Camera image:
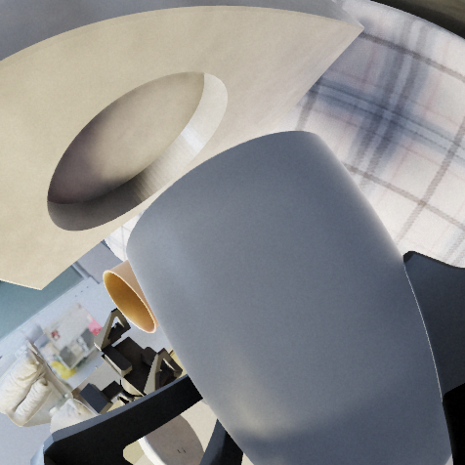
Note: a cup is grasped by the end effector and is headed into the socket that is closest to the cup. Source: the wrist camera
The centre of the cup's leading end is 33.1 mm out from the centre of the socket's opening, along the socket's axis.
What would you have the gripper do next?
Tilt the cup's tail end 10 deg right and 16 deg to the far side, pivoting on its leading end. Move the cup 12 mm left and 1 mm to the near side. Then push it straight in.
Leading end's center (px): (234, 213)
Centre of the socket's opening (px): (145, 161)
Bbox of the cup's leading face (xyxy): [125, 129, 326, 268]
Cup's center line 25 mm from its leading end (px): (274, 280)
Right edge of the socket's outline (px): (227, 98)
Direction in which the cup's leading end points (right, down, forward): [-0.49, -0.83, 0.26]
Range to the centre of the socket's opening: 8.7 cm
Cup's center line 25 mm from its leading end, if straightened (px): (282, 270)
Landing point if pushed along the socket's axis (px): (172, 140)
